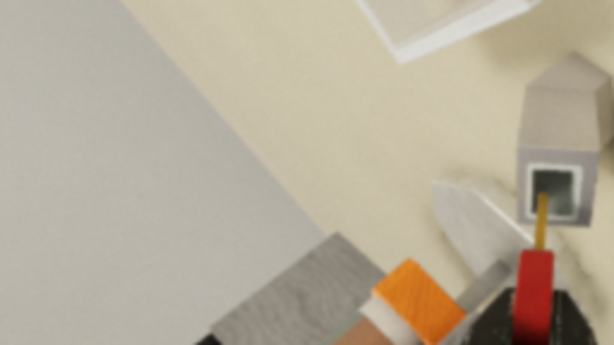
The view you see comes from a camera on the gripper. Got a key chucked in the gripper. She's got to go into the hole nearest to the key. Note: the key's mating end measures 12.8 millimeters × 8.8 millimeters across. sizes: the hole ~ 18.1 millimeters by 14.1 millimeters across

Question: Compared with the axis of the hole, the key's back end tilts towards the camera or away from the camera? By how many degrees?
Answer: 2.5° away
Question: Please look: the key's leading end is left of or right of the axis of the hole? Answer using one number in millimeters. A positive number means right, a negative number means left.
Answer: -3.1
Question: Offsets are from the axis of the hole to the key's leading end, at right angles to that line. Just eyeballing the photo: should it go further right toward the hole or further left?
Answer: It should go further right.
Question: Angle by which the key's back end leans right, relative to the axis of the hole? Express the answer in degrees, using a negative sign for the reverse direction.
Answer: -0.7
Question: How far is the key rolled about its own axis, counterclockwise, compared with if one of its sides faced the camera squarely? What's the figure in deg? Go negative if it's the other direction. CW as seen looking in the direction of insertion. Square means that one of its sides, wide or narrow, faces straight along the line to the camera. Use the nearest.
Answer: 3.1
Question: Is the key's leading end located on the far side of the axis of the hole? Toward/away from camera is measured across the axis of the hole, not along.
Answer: yes
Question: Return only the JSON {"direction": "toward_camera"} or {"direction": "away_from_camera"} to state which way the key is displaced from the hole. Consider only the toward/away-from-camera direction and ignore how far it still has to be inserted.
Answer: {"direction": "away_from_camera"}
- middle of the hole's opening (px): (553, 193)
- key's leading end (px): (543, 200)
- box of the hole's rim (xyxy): [531, 168, 577, 216]
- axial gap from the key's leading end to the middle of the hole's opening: 0.9 mm
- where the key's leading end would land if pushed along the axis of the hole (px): (543, 198)
